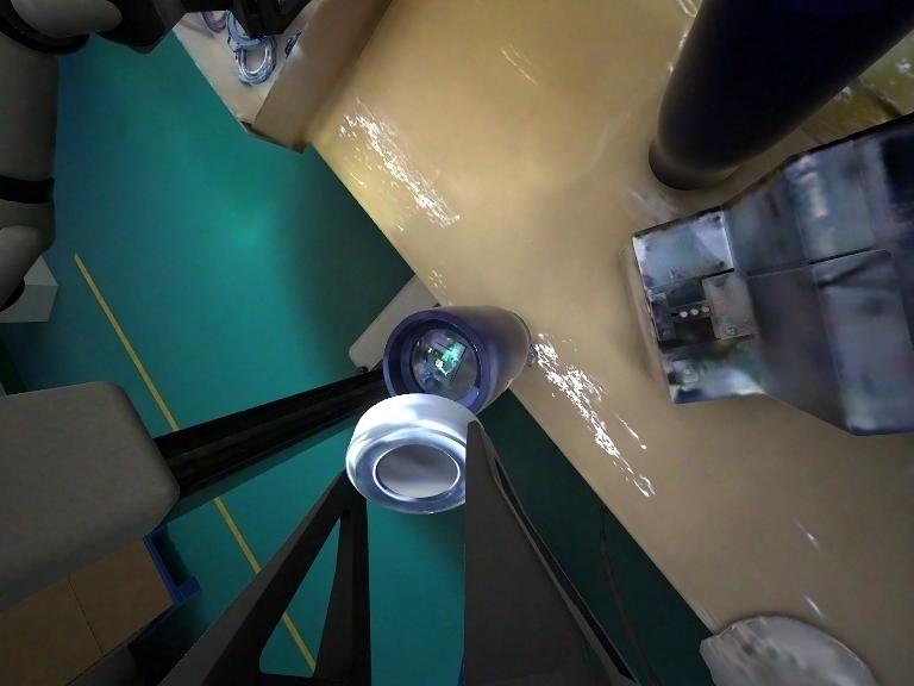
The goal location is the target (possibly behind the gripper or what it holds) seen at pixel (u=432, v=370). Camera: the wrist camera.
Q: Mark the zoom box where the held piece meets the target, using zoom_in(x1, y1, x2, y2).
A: zoom_in(240, 240, 580, 580)
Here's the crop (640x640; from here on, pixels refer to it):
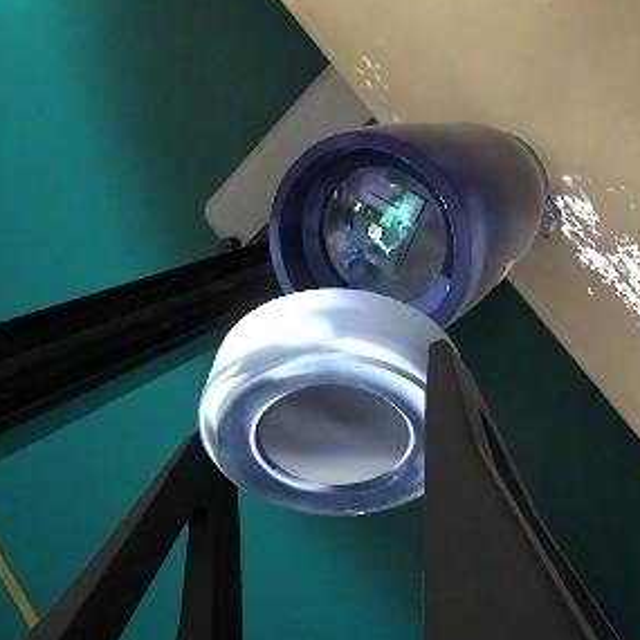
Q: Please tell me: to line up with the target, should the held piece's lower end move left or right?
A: left
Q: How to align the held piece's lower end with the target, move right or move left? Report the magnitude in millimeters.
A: left, 16.0 mm
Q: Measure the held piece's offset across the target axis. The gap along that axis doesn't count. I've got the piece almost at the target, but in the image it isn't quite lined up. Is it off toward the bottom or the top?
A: bottom
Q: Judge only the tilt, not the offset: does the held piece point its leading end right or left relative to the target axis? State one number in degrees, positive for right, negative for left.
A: -21.4
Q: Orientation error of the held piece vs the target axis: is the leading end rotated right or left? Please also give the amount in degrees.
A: left, 21.4°
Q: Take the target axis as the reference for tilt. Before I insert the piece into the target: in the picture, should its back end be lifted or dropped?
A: Lifted
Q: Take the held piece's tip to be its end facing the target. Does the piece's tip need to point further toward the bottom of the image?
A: Yes
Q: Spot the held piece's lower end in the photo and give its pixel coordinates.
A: x=340, y=386
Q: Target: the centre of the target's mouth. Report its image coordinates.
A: x=361, y=244
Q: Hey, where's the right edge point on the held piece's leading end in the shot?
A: x=464, y=371
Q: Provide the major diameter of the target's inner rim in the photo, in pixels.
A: 195 px
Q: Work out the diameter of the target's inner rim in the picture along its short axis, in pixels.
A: 171 px
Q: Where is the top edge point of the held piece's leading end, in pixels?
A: x=333, y=288
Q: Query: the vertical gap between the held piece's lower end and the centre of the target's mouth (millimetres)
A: 43.3 mm
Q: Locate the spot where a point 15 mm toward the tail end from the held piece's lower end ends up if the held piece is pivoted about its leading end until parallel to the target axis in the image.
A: x=307, y=416
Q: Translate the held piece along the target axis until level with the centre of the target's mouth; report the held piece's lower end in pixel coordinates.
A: x=408, y=326
